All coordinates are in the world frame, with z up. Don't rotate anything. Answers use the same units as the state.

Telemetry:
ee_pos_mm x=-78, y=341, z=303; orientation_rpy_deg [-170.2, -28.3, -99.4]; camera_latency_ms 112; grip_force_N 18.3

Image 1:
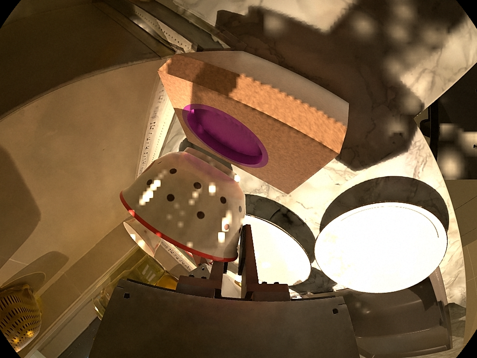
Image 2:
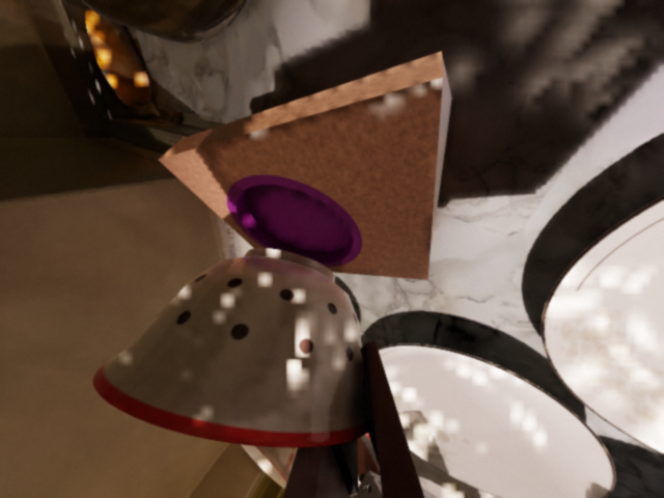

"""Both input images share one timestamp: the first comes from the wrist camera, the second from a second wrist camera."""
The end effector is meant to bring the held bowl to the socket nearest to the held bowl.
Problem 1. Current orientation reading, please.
[-170.2, -28.3, -99.4]
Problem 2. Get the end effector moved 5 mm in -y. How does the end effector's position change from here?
x=0, y=-5, z=0
